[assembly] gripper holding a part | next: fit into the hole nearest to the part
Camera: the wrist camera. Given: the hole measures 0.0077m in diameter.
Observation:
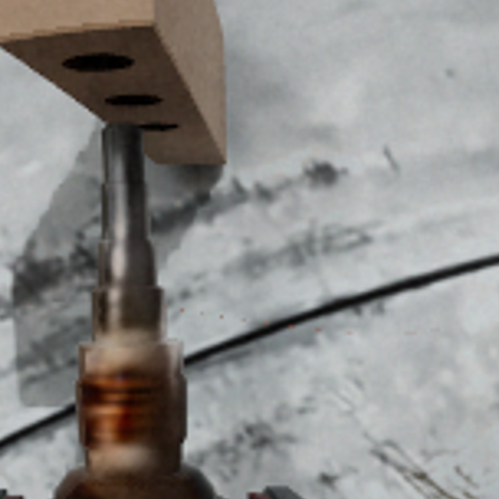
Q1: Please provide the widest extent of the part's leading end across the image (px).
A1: 42 px
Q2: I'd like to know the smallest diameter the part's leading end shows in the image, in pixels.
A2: 8 px
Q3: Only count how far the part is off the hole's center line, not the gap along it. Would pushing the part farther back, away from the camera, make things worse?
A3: Yes
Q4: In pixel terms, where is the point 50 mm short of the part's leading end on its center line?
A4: (133, 456)
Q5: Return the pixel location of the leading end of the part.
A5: (122, 125)
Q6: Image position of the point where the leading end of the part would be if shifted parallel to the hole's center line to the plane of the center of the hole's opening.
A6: (121, 107)
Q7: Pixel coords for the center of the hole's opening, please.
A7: (133, 100)
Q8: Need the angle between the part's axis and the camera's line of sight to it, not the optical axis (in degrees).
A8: 78.1°
